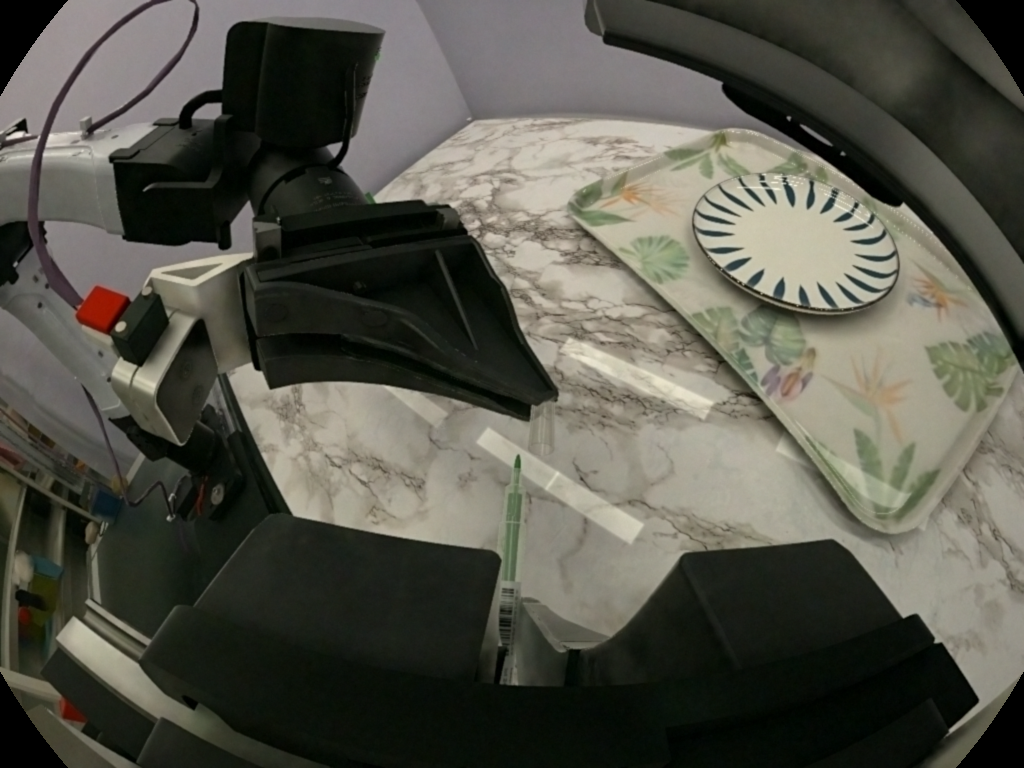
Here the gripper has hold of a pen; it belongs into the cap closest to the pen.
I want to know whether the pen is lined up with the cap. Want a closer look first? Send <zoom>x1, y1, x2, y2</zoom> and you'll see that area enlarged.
<zoom>470, 430, 570, 530</zoom>
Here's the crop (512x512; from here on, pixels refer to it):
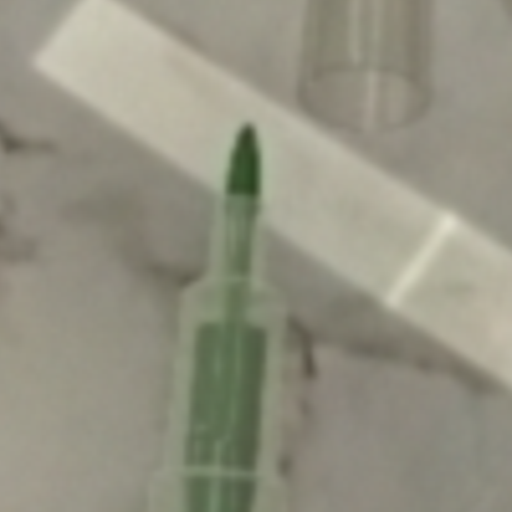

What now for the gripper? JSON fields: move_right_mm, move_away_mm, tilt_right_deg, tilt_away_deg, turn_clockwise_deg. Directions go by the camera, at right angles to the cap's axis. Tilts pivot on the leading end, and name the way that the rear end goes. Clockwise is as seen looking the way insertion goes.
{"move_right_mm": 8.5, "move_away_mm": -0.4, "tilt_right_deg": 0, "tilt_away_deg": -11, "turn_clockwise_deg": 0}

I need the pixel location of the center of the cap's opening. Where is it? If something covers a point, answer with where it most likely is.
(364, 98)

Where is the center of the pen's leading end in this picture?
(248, 122)

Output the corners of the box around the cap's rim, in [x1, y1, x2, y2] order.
[308, 70, 420, 126]

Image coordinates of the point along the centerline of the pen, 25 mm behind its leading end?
(222, 451)

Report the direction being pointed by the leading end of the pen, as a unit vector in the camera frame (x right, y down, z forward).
[0.08, -0.88, 0.46]

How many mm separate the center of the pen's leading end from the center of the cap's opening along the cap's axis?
3 mm

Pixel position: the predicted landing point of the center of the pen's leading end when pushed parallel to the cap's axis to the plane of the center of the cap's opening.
(251, 93)
